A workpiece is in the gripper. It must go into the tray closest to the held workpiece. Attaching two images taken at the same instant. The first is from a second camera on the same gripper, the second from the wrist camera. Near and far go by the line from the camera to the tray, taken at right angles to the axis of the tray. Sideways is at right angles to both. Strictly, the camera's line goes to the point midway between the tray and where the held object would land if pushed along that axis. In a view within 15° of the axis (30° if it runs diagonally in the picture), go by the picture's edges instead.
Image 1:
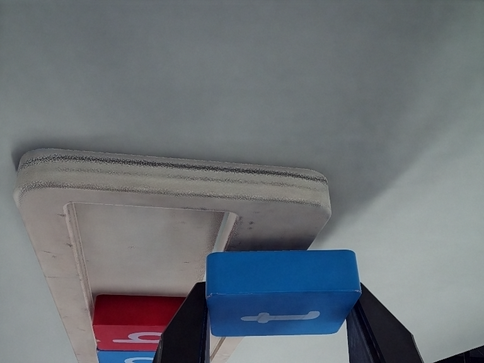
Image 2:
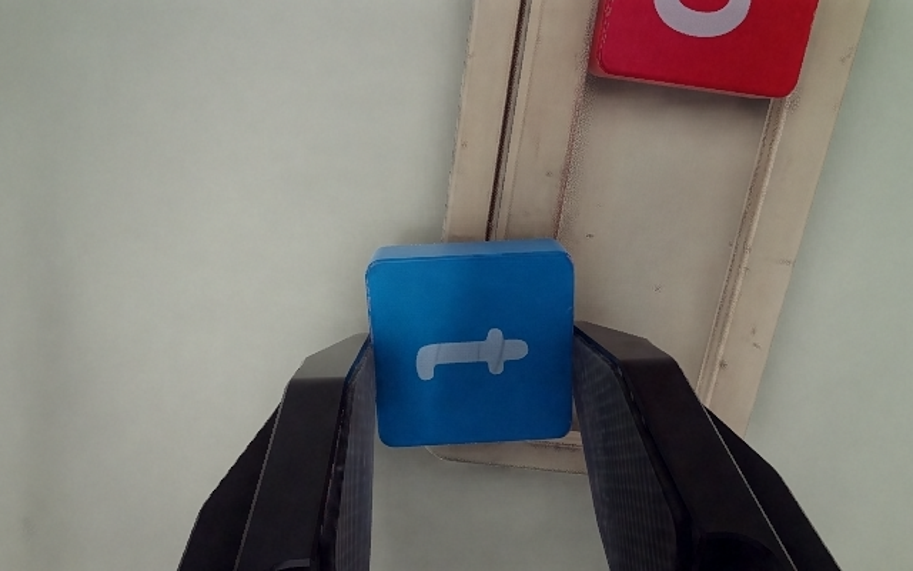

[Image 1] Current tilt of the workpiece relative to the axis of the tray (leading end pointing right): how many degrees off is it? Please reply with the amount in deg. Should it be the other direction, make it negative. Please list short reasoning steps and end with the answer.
Leading end at (276, 278)
10 mm back along its center line: (279, 319)
If it were straight, that would be at (279, 320)
The difference has a component of 0.2 px left
At about 4.39 px/mm, that's 0.2 / 4.39 = 0.0 mm
Its rear end leans asin(0.0 / 10) = 0° that way
Answer: 0
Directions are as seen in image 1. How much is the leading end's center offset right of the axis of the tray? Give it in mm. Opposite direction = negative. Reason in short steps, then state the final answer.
Leading end at (276, 278), tray at (148, 271)
Gap along the axis ≈ 4.9 mm
Pushed straight in, it lands at (275, 258)
Its miss has a component of 126.3 px right
Scale that way ≈ 4.06 px/mm
Offset = 126.3 / 4.06 = 31.1 mm
Answer: 31.1
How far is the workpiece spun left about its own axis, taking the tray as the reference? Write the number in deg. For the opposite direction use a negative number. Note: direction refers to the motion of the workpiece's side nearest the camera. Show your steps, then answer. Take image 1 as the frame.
Across its leading end, its midline runs from (208, 279) to (343, 276)
Matched to the tray, that would run from (209, 275) to (340, 280)
So it's rolled about 10° left
Answer: 10
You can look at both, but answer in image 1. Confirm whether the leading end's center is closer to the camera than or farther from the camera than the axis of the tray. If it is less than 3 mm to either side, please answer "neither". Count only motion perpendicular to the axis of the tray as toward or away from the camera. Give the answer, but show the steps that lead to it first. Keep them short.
Image 1: leading end at (276, 278), tray at (148, 271)
Image 2: leading end at (470, 333), tray at (645, 279)
Let g be the gap along the axis, d the offset away from image 1's camera, and s the offset to the right in image 1
s ≈ 31.1 mm
In image 1 it looks 0.3 mm out along the axis: 0.93 g + 0.36 d - 0.05 s = 0.3
In image 2 it looks 26.2 mm across the axis (down is positive): -0.76 d + 0.65 s = 26.2
Solving: g = 5.0 mm, d = -7.9 mm
Answer: Closer
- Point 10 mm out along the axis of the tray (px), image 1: (146, 311)
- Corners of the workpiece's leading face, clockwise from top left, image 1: (205, 251), (357, 248), (332, 299), (211, 301)
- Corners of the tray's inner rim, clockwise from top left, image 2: (587, 65), (789, 93), (692, 457), (520, 439)
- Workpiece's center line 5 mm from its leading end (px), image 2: (471, 343)
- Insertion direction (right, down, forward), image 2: [-0.02, -0.28, 0.96]
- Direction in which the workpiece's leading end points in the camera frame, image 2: [-0.03, -0.29, 0.96]
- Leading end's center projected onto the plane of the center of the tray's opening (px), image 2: (468, 323)
